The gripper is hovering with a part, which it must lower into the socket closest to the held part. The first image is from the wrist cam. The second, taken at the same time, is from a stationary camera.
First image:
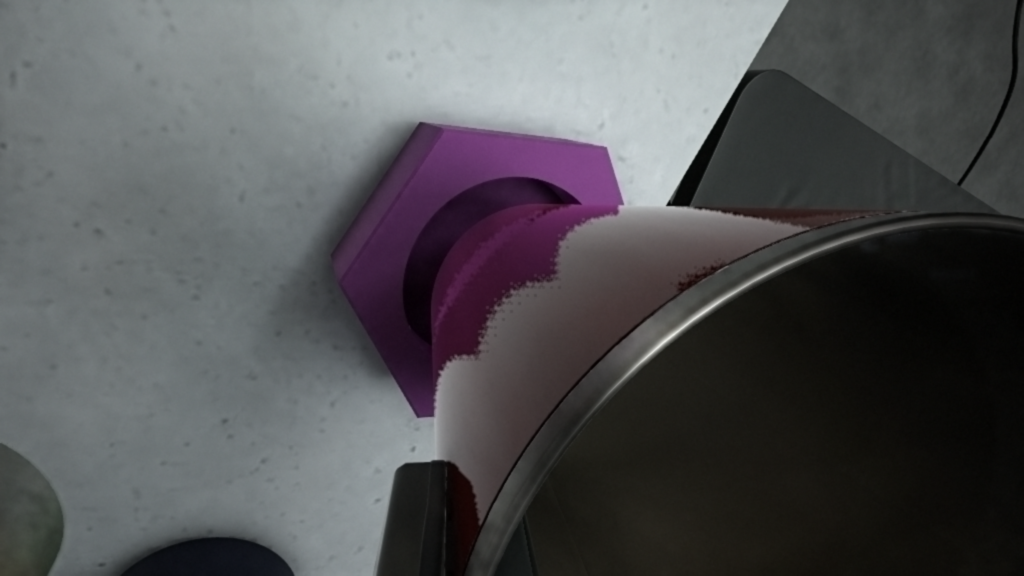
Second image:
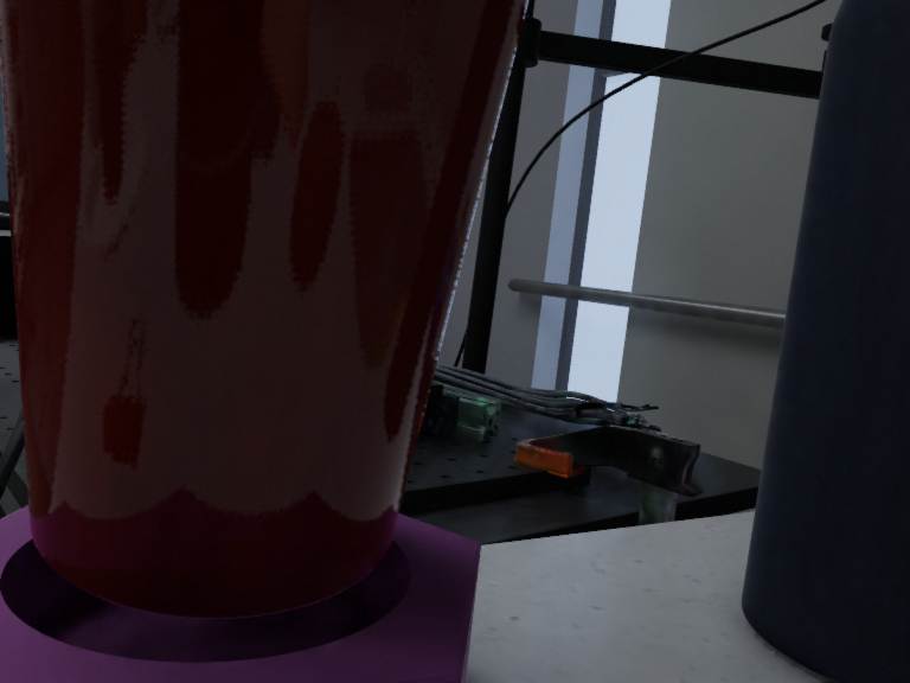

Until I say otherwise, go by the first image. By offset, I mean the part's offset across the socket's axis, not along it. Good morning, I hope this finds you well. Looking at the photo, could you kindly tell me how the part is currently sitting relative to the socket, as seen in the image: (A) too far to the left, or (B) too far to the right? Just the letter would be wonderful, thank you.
B
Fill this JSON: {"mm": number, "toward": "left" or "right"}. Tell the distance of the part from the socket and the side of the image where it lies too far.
{"mm": 5.7, "toward": "right"}
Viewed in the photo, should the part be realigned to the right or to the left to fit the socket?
Left
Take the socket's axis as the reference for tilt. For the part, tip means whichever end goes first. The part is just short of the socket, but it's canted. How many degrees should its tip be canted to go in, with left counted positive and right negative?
+8°
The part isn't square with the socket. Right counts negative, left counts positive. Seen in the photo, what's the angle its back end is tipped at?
8°
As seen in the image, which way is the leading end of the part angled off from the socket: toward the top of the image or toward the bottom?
bottom
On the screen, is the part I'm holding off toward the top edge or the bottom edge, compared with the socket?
bottom
